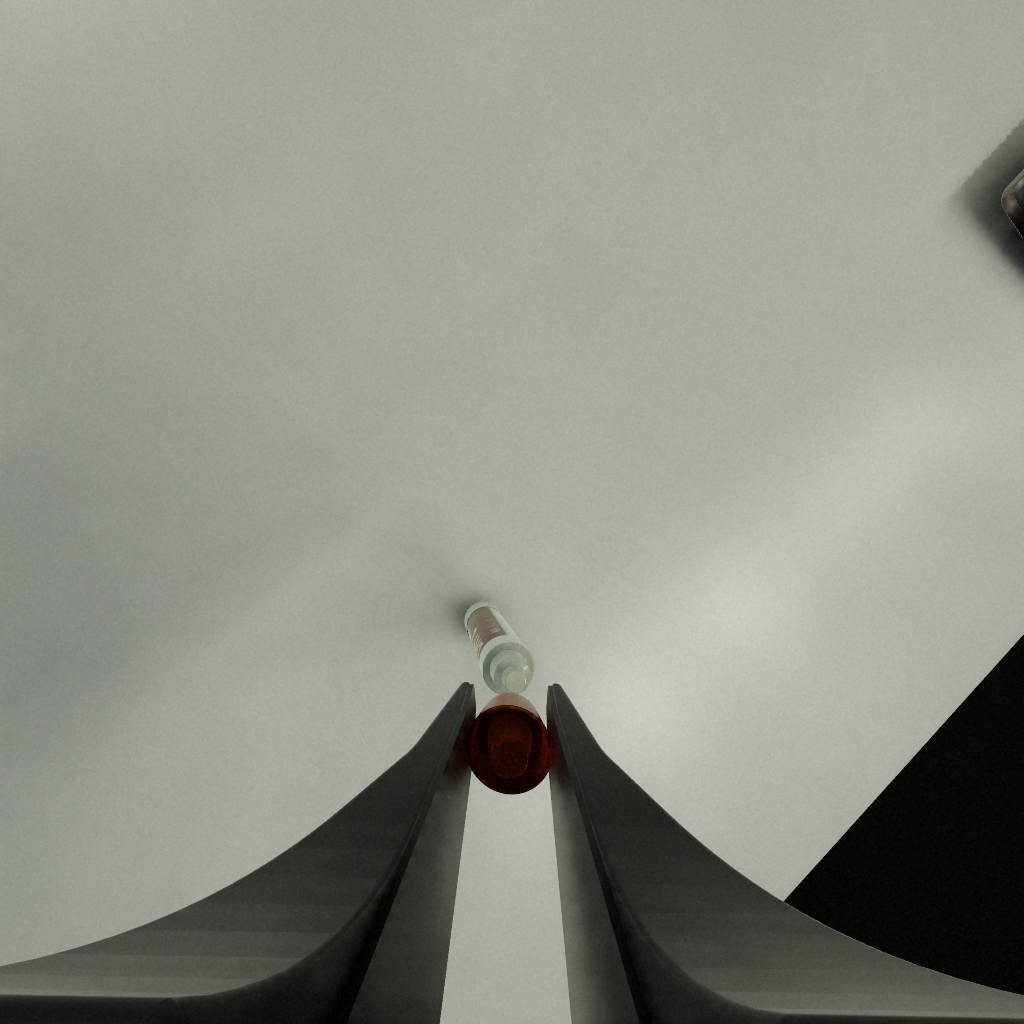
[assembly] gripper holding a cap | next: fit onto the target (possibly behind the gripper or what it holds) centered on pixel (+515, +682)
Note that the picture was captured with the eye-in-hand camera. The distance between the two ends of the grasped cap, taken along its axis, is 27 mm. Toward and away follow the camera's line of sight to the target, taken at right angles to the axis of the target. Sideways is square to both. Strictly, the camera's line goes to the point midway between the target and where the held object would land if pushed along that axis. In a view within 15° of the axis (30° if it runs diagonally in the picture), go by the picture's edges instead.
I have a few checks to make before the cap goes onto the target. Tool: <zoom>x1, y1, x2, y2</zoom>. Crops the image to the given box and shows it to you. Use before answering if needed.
<zoom>460, 660, 590, 790</zoom>
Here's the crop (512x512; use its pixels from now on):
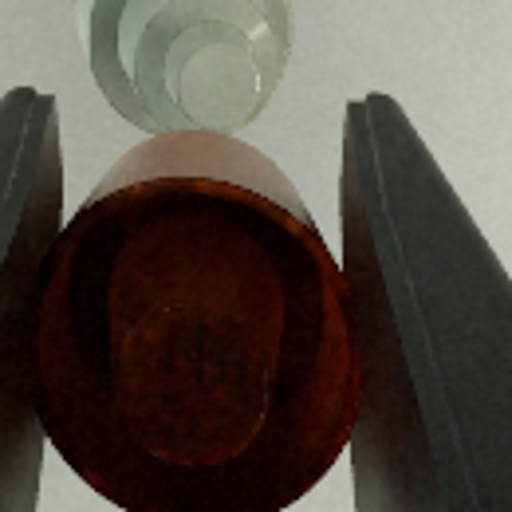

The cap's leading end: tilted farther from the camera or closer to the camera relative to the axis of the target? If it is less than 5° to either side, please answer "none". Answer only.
Farther

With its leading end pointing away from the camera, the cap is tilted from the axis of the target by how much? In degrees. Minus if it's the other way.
9.9

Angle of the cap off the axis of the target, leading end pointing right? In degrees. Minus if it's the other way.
10.8

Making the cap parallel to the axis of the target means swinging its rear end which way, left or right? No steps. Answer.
Right

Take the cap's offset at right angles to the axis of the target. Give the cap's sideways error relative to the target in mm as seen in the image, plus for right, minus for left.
-6.5 mm

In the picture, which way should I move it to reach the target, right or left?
right
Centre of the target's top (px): (219, 88)
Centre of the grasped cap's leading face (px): (200, 245)
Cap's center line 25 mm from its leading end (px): (165, 386)
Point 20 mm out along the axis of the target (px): (274, 172)
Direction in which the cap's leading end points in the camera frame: [0.07, 0.07, 1.00]

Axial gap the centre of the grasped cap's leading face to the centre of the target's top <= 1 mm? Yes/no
No
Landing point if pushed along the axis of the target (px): (143, 134)
